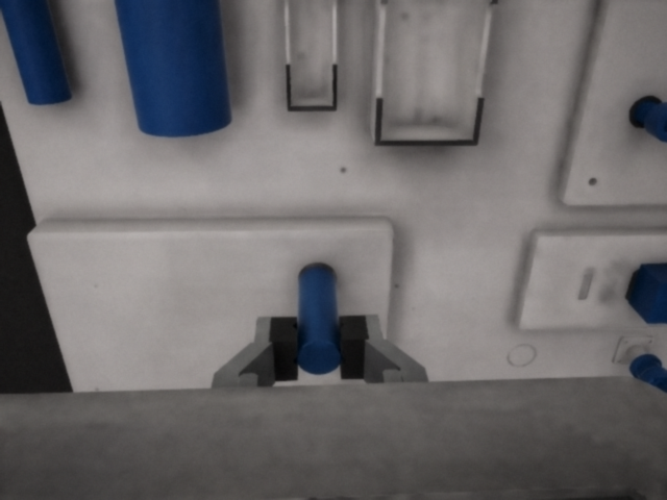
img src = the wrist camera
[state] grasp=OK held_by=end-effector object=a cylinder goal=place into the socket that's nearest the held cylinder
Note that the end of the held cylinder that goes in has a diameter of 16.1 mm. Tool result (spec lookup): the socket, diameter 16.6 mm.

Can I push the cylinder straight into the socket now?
Yes. It's lined up and straight, so push it straight in.

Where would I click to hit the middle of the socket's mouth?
(317, 279)

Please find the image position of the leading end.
(317, 281)

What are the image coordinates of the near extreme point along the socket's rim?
(317, 262)

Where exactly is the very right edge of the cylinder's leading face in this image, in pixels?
(335, 281)

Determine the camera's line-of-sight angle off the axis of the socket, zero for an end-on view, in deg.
32 degrees

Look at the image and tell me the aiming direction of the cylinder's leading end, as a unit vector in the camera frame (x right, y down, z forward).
[-0.05, -0.50, 0.86]

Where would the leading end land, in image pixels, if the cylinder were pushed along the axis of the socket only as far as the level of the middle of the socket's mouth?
(317, 279)

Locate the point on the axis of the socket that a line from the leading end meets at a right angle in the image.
(317, 281)
